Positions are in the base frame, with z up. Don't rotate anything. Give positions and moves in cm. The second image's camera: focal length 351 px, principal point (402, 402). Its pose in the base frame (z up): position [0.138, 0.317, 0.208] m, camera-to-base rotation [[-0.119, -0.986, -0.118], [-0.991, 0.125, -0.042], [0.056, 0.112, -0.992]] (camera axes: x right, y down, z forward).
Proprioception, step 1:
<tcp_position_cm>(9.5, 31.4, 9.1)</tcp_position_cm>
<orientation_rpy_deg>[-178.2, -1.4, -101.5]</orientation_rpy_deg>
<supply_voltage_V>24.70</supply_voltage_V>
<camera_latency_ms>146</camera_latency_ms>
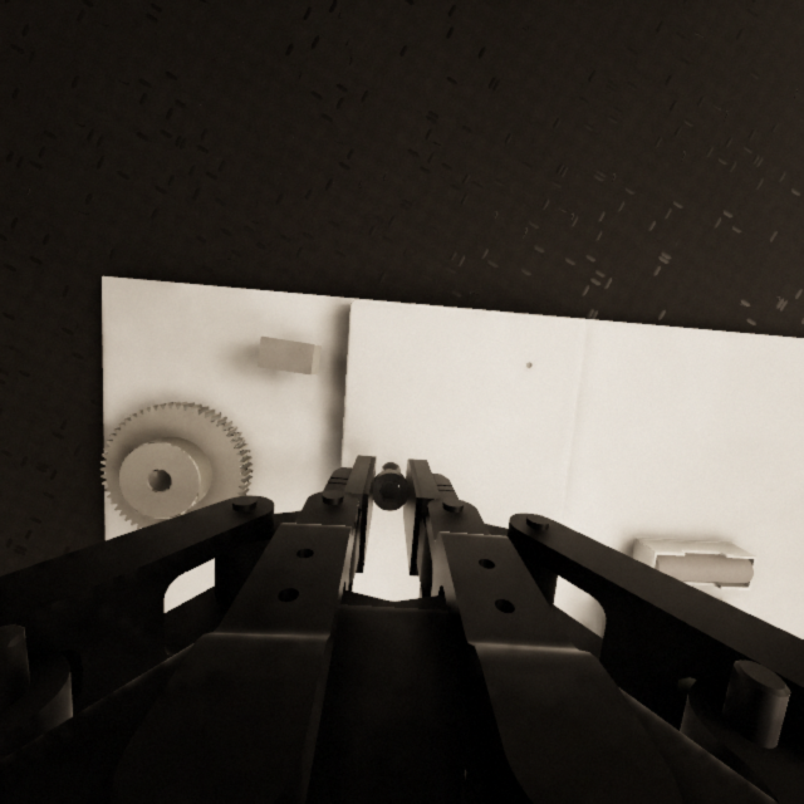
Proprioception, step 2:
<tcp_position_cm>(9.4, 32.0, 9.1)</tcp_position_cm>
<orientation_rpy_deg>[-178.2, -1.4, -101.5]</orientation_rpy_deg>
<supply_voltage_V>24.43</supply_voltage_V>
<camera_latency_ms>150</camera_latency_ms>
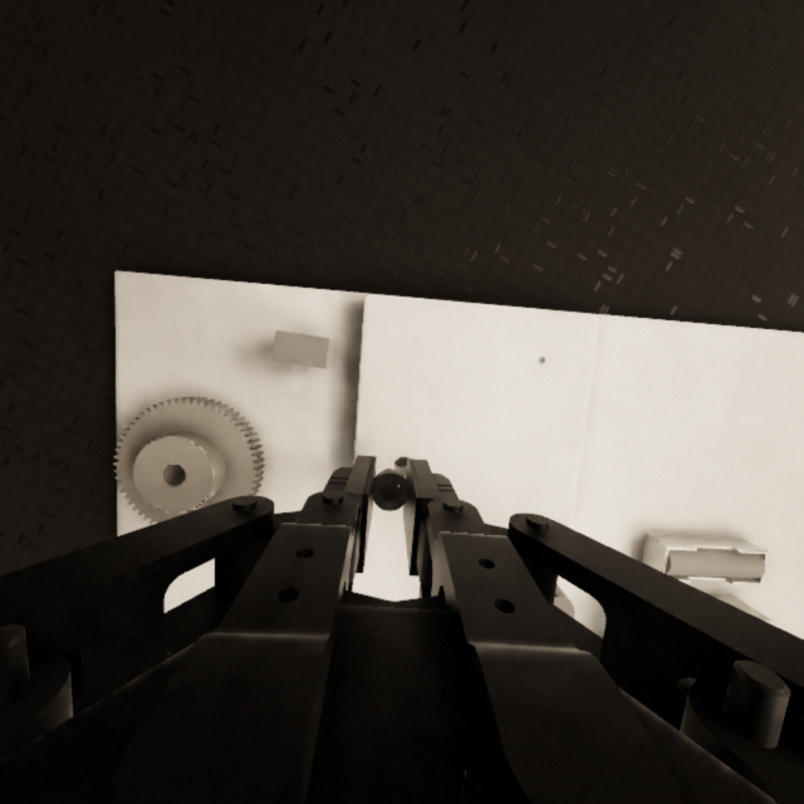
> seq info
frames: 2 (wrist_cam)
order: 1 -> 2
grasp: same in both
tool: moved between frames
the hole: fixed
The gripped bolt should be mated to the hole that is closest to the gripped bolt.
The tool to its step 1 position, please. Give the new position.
(9.5, 31.4, 9.1)

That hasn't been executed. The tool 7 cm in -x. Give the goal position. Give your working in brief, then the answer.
Now at (9.4, 32.0, 9.1)
Move by (-7.0, 0.0, 0.0)
x: 9.4 - 7.0 = 2.4
y: 32.0 + 0.0 = 32.0
z: 9.1 + 0.0 = 9.1
Answer: (2.4, 32.0, 9.1)
